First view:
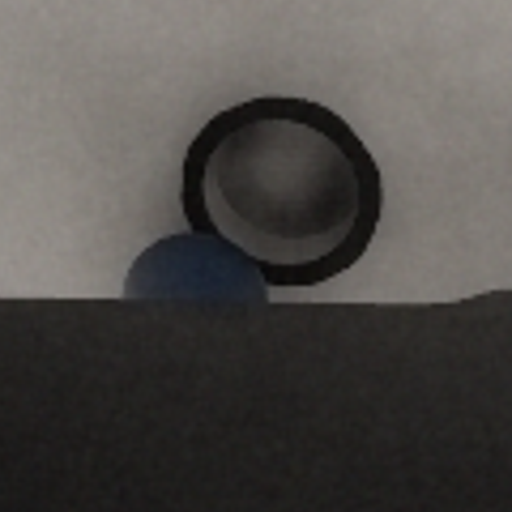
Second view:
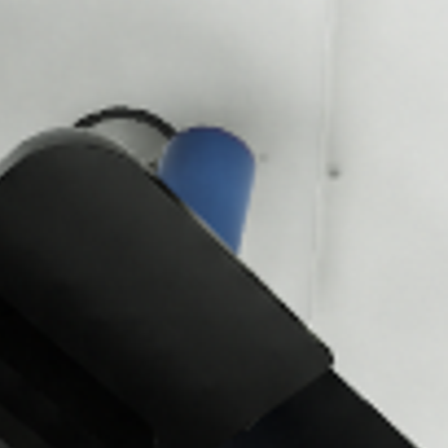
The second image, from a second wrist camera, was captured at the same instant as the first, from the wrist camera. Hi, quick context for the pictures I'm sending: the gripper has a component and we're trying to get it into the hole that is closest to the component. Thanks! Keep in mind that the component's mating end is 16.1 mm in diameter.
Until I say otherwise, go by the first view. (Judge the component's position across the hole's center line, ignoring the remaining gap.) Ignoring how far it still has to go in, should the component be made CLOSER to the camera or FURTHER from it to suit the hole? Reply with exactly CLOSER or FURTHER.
CLOSER

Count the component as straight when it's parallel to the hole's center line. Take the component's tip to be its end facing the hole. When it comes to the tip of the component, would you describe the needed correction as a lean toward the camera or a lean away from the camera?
Toward

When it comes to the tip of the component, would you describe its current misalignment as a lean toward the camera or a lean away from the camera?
Away

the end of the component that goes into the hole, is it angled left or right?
left

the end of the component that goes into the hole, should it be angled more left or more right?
right

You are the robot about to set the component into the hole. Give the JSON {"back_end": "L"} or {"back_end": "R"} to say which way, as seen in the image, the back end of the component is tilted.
{"back_end": "R"}

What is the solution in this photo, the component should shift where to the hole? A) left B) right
B
